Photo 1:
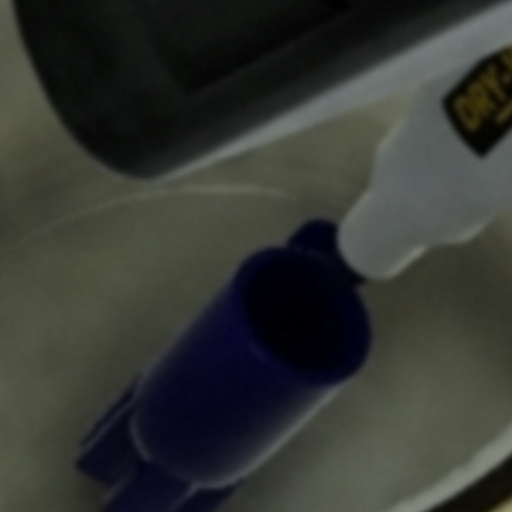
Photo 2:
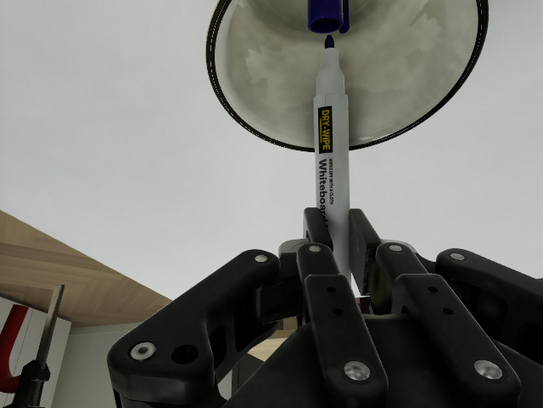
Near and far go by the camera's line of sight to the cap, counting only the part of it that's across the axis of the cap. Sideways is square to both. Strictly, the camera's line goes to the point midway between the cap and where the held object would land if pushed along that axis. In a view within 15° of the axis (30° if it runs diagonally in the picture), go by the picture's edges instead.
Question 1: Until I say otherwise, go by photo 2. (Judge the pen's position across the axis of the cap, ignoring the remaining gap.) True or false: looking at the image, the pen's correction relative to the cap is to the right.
False

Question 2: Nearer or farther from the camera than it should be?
farther
